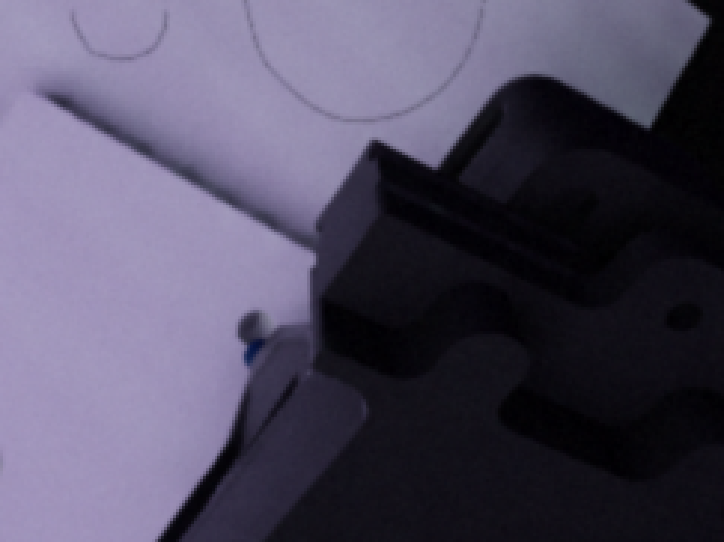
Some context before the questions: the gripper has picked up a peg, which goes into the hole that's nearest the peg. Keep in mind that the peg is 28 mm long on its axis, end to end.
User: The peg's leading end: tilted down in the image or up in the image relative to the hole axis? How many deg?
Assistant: Can't tell exactly from this view: somewhere between 10 deg up and 48 deg down. I'd look again from closer, or from another side.
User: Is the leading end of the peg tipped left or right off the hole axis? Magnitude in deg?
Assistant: Unclear from this view: somewhere between 24 deg left and 35 deg right. I'd look again from closer, or from another side.
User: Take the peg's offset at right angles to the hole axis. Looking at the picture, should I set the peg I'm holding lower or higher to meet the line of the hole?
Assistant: higher
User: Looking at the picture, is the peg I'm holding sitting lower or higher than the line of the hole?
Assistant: lower
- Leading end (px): (259, 355)
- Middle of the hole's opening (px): (256, 329)
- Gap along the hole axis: 2 mm
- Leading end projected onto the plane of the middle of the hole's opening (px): (256, 352)
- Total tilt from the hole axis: 5 deg
